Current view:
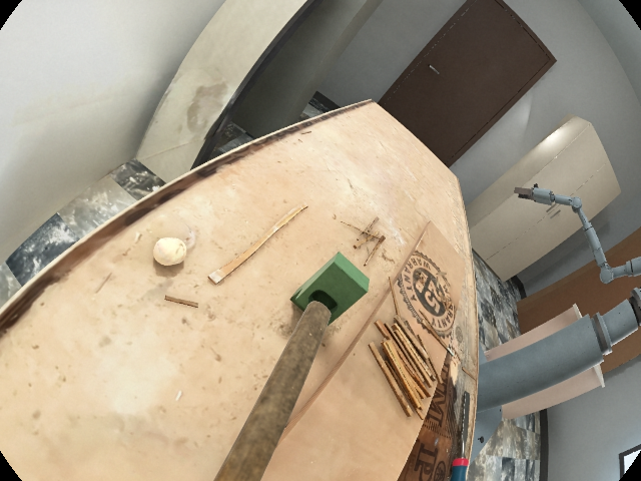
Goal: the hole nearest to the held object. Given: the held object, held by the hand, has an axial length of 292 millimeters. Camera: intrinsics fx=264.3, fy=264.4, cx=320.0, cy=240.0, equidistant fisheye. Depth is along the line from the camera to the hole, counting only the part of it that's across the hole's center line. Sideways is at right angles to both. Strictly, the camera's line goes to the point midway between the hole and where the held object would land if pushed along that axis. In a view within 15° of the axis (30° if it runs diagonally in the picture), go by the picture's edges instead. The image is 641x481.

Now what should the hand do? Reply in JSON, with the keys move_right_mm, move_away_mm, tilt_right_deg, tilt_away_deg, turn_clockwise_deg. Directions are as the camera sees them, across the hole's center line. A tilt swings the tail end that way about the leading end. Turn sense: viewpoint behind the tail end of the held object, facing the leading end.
{"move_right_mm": 0.3, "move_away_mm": -0.3, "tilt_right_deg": 0, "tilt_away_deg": -11, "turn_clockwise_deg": 0}
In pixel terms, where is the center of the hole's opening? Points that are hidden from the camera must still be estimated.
(322, 303)
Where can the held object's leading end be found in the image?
(320, 308)
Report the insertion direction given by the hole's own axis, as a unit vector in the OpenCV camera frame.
[0.22, -0.28, 0.93]
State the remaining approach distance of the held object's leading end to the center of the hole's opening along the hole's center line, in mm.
10.2 mm
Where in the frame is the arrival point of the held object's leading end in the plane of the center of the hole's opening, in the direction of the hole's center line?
(322, 303)
